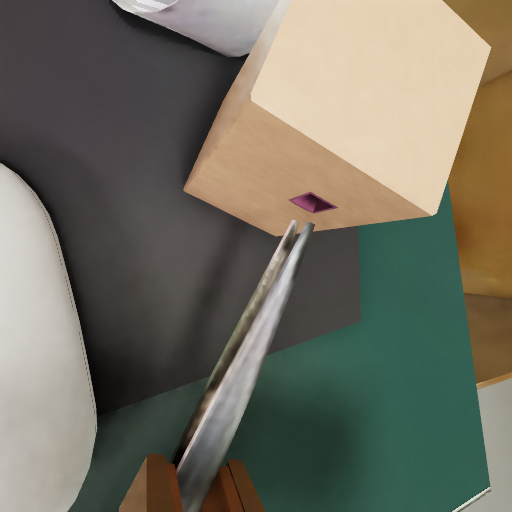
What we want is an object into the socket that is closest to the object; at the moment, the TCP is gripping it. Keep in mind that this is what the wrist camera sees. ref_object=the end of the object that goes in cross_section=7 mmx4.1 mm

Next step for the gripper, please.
Swing the object's back end 2.8° right and 6.1° closer to the camera, pivoting on its leading end. Turn it 11.0° counterclockwise, as seen from its back end. Then guide it straight in.
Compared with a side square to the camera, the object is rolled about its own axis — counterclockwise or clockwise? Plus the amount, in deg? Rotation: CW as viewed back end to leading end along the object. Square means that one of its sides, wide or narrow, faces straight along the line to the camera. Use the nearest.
34.9° clockwise
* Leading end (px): [303, 221]
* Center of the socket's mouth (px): [311, 203]
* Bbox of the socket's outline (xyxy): [290, 193, 334, 212]
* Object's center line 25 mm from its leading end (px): [258, 322]
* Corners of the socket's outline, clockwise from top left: [290, 200], [310, 193], [334, 207], [312, 212]
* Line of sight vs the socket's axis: 70.2°
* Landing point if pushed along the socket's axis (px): [311, 202]
